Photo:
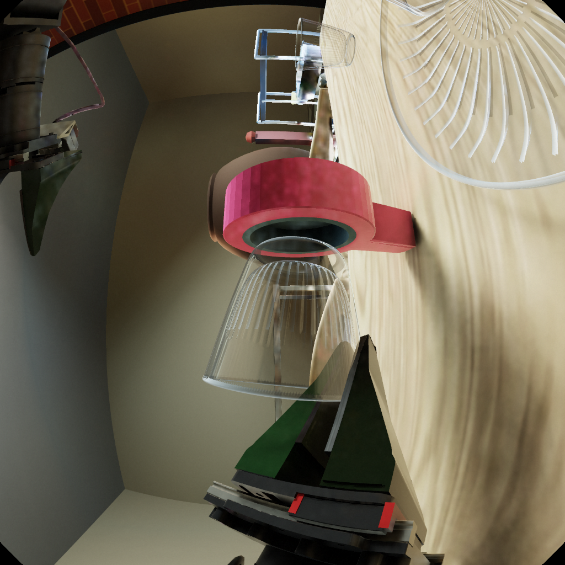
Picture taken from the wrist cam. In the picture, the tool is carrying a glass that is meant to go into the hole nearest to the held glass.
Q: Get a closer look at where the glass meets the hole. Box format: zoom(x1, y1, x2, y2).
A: zoom(200, 130, 470, 400)
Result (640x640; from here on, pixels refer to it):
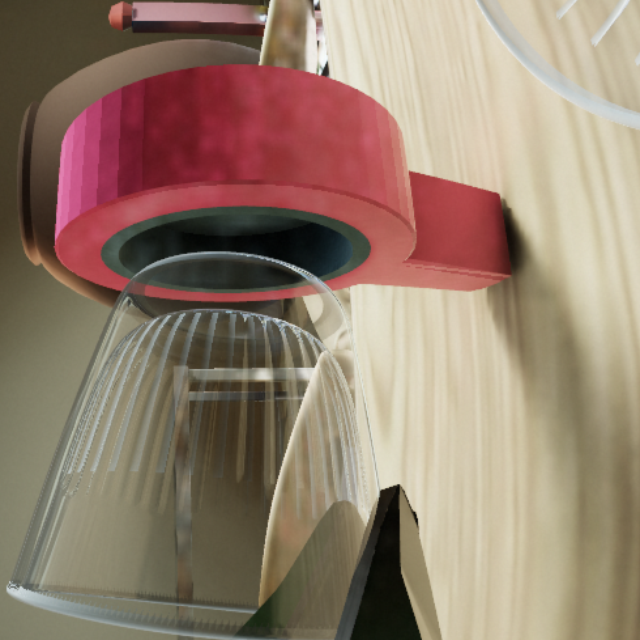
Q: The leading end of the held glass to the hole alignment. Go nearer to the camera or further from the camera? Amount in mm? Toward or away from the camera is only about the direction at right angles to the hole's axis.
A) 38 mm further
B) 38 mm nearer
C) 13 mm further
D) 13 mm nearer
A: C
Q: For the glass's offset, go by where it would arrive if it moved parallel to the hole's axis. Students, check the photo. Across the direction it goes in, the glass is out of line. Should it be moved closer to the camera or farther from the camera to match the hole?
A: Farther
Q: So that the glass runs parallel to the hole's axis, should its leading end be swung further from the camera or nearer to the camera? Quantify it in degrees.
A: Nearer, 11 deg
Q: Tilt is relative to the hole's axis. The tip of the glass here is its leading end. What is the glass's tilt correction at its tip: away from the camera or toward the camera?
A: The tip needs 11° toward the camera.
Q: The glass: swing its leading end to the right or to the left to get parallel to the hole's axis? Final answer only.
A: Left
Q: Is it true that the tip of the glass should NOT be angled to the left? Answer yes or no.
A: no
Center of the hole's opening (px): [236, 258]
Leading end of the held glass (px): [233, 302]
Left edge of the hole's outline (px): [120, 262]
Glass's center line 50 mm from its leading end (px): [214, 498]
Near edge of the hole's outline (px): [235, 214]
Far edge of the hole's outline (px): [236, 289]
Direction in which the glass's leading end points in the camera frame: [0.11, -0.94, 0.33]
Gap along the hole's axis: 16 mm
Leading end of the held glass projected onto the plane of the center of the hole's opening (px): [232, 242]
